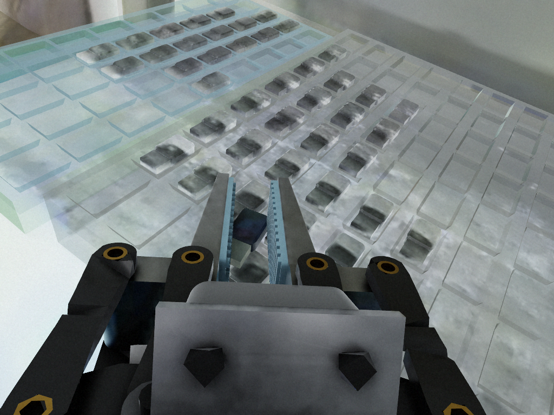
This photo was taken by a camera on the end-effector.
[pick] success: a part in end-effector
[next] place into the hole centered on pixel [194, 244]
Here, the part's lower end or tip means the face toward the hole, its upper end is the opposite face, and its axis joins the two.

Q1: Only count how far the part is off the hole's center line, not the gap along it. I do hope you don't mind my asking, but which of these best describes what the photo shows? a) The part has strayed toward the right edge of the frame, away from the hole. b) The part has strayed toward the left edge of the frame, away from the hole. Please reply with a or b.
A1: a
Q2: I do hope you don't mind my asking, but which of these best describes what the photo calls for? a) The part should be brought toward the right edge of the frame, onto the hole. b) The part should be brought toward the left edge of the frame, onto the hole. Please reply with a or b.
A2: b
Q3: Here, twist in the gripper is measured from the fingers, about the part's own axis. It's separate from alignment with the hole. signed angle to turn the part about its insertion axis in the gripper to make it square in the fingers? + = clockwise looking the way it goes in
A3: -25°
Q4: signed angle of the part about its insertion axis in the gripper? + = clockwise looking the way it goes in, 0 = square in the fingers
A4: +25°
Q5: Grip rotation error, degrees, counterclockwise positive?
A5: -25°
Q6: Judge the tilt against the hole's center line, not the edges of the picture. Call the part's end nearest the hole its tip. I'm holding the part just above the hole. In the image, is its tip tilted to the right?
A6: Yes
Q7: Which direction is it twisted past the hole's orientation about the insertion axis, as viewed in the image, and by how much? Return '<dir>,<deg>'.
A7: counterclockwise,11
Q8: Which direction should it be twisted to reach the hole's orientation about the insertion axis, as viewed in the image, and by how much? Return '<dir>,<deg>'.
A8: clockwise,11
